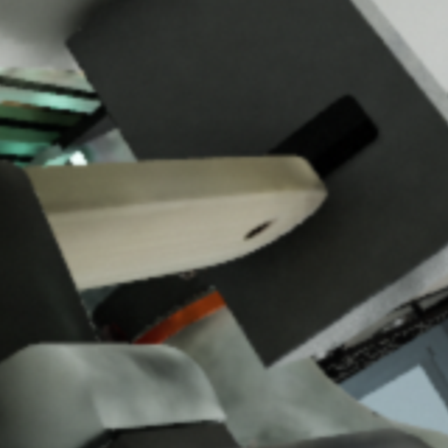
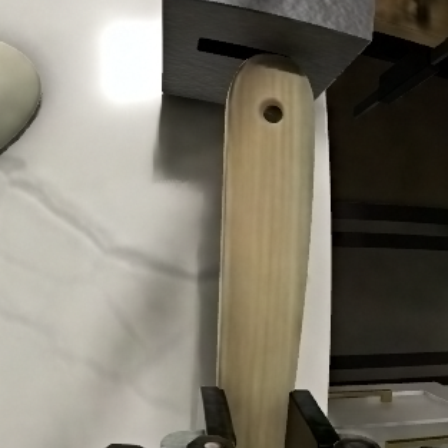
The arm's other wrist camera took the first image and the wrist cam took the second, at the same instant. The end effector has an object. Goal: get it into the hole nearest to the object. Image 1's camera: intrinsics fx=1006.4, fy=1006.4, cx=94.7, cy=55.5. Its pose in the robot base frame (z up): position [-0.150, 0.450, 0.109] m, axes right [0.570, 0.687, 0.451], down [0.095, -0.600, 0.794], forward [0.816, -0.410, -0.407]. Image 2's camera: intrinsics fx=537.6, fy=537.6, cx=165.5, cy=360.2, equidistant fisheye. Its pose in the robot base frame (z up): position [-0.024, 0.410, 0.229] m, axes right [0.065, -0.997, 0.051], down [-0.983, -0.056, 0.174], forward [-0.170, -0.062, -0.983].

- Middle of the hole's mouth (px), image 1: (306, 156)
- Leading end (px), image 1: (289, 207)
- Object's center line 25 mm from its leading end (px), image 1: (235, 212)
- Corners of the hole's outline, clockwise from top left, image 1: (235, 176), (348, 90), (382, 134), (265, 221)
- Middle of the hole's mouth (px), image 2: (243, 52)
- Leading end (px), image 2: (272, 57)
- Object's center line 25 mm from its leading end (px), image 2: (269, 129)
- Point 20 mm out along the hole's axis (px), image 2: (234, 106)
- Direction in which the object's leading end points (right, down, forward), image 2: [0.07, -0.98, -0.16]
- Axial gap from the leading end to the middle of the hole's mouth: 2.5 mm
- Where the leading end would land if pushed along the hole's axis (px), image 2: (273, 50)
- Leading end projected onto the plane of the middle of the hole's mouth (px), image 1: (293, 208)

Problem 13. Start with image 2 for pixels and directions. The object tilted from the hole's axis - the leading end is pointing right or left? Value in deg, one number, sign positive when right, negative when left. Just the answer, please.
-6

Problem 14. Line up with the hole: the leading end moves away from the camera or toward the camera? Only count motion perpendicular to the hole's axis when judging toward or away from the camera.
Away

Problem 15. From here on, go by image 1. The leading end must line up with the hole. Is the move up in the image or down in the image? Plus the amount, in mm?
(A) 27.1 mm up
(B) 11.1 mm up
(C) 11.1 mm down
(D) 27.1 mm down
B

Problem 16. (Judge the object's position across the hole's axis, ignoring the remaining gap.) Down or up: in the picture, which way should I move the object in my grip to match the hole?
up
